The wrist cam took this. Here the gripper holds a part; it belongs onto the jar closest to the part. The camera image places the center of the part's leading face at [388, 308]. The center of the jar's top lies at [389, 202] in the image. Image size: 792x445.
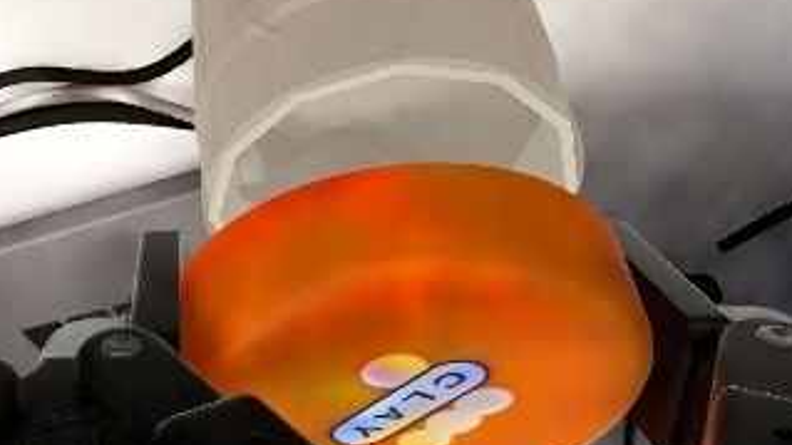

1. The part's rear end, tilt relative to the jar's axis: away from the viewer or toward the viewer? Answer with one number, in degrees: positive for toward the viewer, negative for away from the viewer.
-0.8

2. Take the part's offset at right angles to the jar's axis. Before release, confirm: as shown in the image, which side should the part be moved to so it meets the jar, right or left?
Right

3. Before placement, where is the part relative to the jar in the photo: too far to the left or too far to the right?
It's too far to the left.

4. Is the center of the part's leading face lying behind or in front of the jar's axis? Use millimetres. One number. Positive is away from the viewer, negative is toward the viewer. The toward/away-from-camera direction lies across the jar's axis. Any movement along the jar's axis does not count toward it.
0.2

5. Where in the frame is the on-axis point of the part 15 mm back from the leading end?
[403, 389]

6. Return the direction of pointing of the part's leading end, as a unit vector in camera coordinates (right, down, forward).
[-0.01, -0.78, 0.63]

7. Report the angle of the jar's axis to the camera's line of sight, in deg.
50.5°

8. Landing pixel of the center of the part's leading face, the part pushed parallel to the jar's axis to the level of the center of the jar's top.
[370, 206]

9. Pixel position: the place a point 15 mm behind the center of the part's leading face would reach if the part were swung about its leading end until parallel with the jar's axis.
[403, 388]
